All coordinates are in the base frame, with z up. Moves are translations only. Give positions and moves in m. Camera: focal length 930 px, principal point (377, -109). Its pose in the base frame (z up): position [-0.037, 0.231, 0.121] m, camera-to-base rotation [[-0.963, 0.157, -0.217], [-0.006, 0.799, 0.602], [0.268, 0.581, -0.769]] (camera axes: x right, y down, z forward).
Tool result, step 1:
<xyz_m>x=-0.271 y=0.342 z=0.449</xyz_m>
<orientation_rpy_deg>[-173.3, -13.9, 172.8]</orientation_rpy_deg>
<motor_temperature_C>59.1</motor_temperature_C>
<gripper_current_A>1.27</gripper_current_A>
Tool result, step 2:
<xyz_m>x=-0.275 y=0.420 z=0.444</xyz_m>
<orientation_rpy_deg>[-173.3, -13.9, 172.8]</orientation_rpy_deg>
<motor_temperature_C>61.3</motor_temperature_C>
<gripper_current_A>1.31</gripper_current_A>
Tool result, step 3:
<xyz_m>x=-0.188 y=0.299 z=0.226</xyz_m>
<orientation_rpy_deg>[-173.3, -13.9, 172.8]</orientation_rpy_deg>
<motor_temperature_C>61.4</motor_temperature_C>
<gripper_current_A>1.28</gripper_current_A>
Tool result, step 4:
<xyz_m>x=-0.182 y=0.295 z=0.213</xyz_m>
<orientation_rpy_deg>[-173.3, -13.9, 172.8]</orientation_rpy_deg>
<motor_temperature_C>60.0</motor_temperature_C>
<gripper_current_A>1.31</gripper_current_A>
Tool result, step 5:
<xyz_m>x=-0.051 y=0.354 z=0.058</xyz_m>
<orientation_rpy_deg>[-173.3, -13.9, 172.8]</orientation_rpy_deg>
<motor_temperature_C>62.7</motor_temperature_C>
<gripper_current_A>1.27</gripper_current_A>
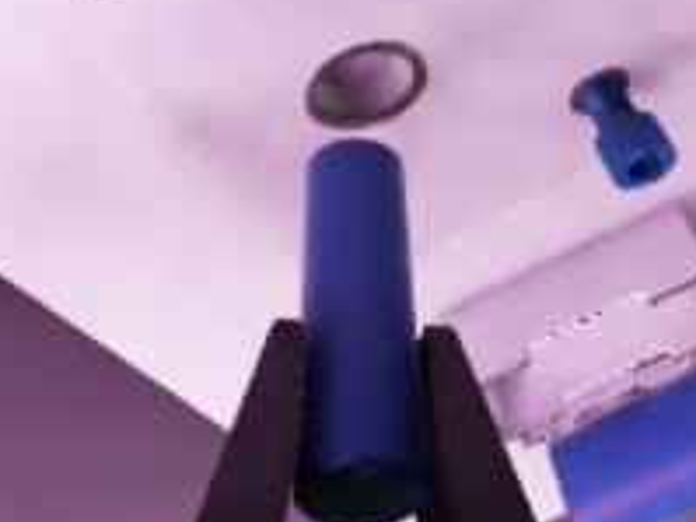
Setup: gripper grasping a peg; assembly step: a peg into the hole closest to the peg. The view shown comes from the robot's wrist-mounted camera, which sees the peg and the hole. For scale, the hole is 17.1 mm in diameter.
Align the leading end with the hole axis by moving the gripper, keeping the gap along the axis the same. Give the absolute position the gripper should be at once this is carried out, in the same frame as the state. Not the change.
x=-0.057 y=0.351 z=0.058

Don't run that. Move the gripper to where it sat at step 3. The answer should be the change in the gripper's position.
x=-0.137 y=-0.055 z=0.168

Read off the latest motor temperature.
62.7 C
